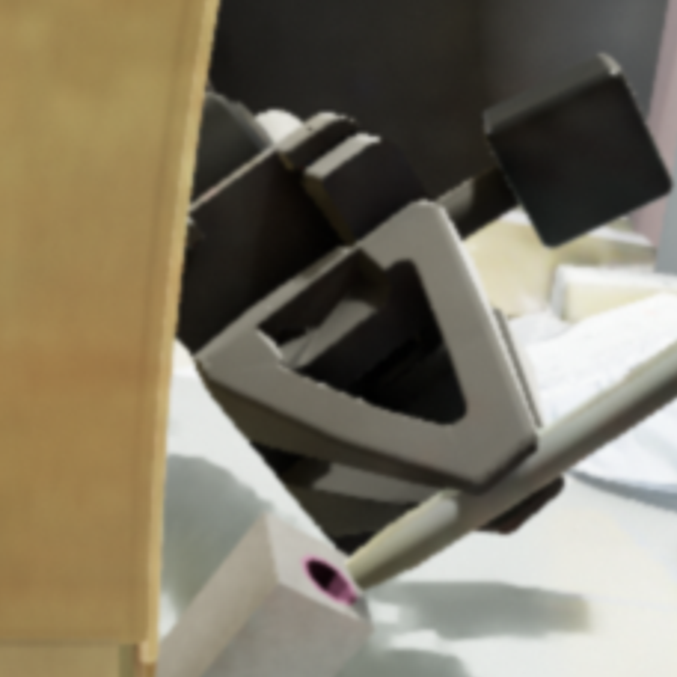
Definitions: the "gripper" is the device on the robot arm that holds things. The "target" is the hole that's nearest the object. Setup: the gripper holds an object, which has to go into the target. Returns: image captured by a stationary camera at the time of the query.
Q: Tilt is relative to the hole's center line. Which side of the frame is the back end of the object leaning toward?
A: Right
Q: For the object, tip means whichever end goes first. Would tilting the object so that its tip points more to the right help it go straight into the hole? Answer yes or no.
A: yes
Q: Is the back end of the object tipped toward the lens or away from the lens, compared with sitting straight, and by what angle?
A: Away from the lens, 11°
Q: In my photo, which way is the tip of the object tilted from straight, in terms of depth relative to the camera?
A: Toward the camera
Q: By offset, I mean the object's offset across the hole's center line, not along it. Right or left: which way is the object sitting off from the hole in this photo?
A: right
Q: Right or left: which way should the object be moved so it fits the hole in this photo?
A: left
